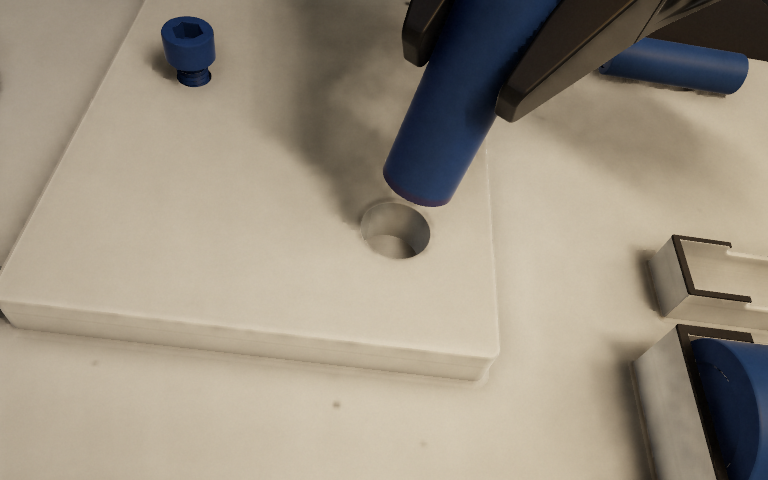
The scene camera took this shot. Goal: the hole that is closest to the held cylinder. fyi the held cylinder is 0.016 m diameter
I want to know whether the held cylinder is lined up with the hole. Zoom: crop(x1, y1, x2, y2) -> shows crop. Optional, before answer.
crop(210, 10, 590, 390)
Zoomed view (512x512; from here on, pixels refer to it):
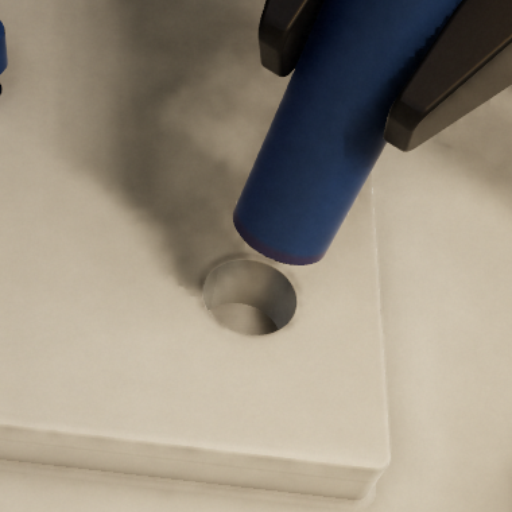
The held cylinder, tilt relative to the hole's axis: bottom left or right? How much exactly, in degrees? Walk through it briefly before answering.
Bottom at (279, 232)
30 mm back along its center line: (361, 64)
If it were straight, that would be at (324, 78)
The difference has a component of 33.5 px right
At about 7.63 px/mm, that's 33.5 / 7.63 = 4.4 mm
Its upper end leans asin(4.4 / 30) = 8° that way, so its bottom points left
=> left, 8°
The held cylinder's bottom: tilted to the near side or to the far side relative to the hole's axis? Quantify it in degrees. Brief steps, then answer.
If it were straight, the held cylinder would be seen about 43° from end-on
It's seen about 57° from end-on
Its upper end leans 57 - 43 = 14° to the far side, so its bottom points to the near side
=> near side, 14°
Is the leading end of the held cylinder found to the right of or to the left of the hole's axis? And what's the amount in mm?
right, 1.9 mm
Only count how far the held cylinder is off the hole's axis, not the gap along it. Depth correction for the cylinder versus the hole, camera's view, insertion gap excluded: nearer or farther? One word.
farther
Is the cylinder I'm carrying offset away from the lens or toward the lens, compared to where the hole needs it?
It's offset toward the lens.
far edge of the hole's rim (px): (260, 261)
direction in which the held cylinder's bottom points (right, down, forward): [-0.33, 0.69, 0.64]
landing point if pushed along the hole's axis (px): (258, 304)
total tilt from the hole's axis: 15°
